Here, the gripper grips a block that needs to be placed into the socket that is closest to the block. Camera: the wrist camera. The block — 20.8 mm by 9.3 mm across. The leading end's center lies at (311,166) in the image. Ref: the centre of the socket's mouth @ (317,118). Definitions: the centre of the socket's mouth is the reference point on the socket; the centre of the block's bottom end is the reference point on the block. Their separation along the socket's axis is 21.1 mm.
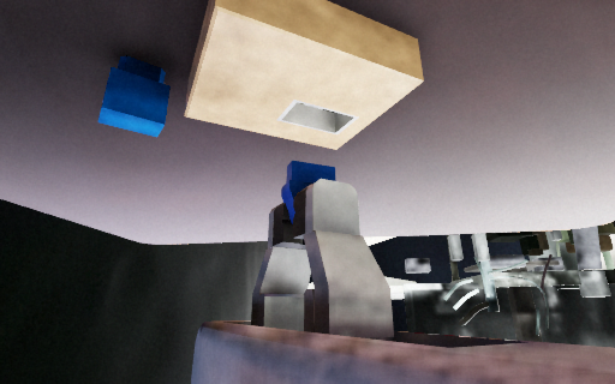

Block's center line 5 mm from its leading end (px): (311,178)
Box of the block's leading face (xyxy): [286, 160, 335, 172]
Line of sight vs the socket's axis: 59 deg
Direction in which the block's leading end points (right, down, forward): [0.01, -0.94, 0.34]
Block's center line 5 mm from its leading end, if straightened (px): (311,178)
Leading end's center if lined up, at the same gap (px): (318,166)
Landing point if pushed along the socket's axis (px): (310,119)
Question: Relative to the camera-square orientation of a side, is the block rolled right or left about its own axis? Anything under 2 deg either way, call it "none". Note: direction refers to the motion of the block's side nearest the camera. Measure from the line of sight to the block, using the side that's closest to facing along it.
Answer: Right
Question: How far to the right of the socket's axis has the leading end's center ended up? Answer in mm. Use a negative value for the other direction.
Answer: -3.0
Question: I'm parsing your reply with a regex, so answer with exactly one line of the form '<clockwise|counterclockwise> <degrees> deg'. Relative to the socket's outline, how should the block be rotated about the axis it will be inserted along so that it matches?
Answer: clockwise 7 deg
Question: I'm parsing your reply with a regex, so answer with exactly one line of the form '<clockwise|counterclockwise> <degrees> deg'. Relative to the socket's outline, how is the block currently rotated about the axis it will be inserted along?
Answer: counterclockwise 7 deg
